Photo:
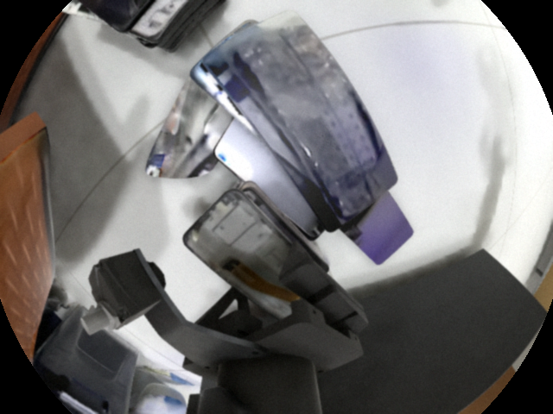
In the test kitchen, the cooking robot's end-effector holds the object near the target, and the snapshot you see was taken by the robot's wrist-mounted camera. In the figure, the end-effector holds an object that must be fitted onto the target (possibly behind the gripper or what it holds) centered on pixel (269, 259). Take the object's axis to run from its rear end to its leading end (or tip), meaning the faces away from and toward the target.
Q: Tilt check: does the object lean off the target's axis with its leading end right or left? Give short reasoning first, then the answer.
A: Leading end at [269, 272]
10 mm back along its center line: [268, 279]
If it were straight, that would be at [269, 279]
The difference has a component of 0.7 px left
At about 1.1 px/mm, that's 0.7 / 1.1 = 0.6 mm
Its rear end leans asin(0.6 / 10) = 3° that way, so its leading end points right
Answer: Right
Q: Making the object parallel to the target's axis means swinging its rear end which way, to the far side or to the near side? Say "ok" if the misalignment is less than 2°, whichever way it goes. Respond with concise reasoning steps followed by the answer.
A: Leading end at [269, 272]
10 mm back along its center line: [268, 279]
If it were straight, that would be at [269, 279]
The difference has a component of 0.5 px to the near side
At about 0.77 px/mm, that's 0.5 / 0.77 = 0.6 mm
Its rear end leans asin(0.6 / 10) = 3° that way, so its leading end points to the far side
Answer: Far side
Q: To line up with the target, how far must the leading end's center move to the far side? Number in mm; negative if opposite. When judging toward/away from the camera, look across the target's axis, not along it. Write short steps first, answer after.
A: Leading end at [269, 272], target at [269, 259]
Gap along the axis ≈ 15.6 mm
Pushed straight on, it lands at [269, 262]
Its miss has a component of 3.2 px to the far side
Scale that way ≈ 0.76 px/mm
Offset = 3.2 / 0.76 = 4.2 mm
Answer: -4.2
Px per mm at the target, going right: 1.0
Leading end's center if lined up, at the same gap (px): [269, 269]
